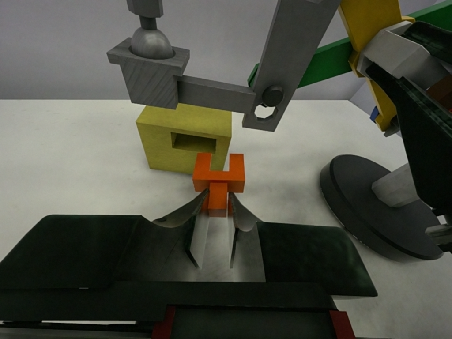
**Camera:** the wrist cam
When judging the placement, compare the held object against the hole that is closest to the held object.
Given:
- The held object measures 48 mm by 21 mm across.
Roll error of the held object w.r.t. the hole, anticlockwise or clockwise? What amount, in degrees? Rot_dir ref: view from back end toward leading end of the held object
10° anticlockwise
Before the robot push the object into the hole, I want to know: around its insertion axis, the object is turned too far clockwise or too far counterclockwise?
Too far counterclockwise
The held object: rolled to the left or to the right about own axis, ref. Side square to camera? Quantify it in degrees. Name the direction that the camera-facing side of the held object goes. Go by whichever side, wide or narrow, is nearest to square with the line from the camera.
4° left
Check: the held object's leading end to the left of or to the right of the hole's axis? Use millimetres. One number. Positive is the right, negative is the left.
31.6
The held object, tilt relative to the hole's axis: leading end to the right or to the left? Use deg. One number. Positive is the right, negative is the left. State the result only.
0
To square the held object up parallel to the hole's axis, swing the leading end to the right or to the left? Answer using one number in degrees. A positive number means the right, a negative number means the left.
0
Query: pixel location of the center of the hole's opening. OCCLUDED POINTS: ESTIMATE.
(194, 143)
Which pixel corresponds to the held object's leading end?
(220, 160)
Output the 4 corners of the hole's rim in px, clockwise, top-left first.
(170, 131), (217, 139), (215, 154), (172, 148)
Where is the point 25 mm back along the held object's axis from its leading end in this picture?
(219, 178)
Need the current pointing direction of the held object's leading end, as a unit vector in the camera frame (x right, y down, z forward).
[0.03, -0.76, 0.65]
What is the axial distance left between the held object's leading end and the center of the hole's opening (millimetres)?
20.4
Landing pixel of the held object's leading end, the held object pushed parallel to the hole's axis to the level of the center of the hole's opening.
(221, 147)
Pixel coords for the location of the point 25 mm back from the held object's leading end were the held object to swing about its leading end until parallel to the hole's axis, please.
(219, 178)
